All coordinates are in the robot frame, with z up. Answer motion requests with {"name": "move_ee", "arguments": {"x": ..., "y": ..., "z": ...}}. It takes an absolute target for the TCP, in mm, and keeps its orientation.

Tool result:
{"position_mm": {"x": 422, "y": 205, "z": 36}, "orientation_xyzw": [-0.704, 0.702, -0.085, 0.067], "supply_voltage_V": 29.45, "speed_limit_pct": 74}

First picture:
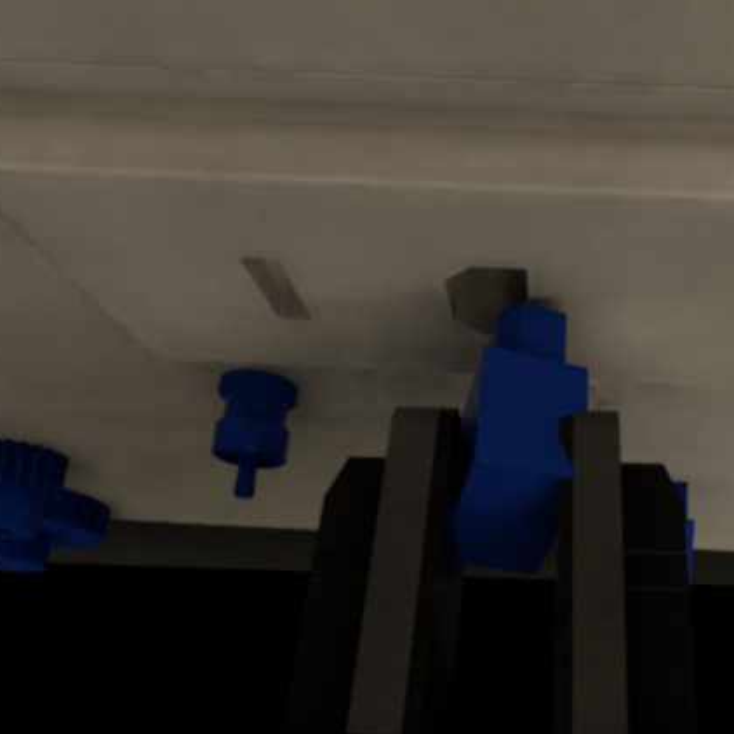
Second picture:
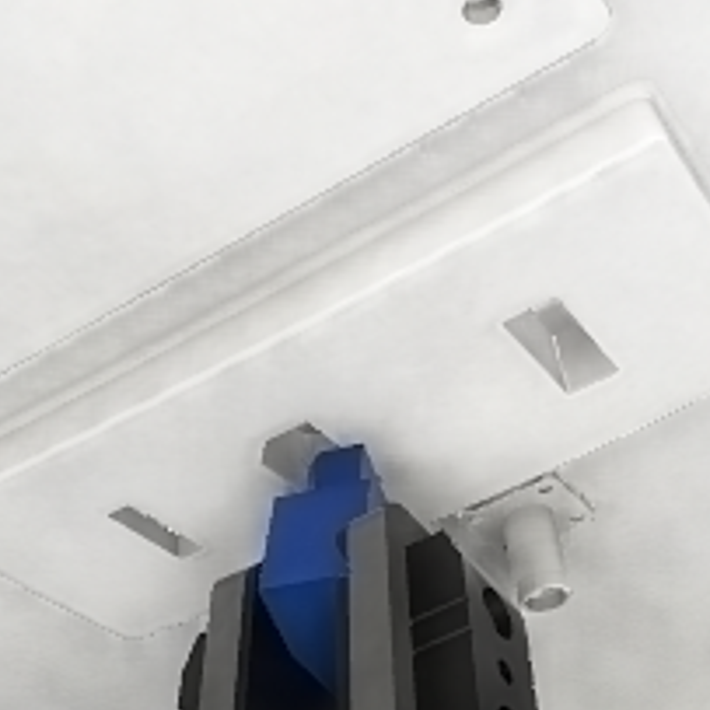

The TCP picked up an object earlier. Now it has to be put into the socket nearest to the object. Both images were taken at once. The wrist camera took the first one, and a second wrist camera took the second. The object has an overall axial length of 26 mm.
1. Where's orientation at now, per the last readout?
[-0.704, 0.702, -0.085, 0.067]
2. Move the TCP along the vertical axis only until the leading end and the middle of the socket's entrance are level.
{"name": "move_ee", "arguments": {"x": 422, "y": 205, "z": 31}}
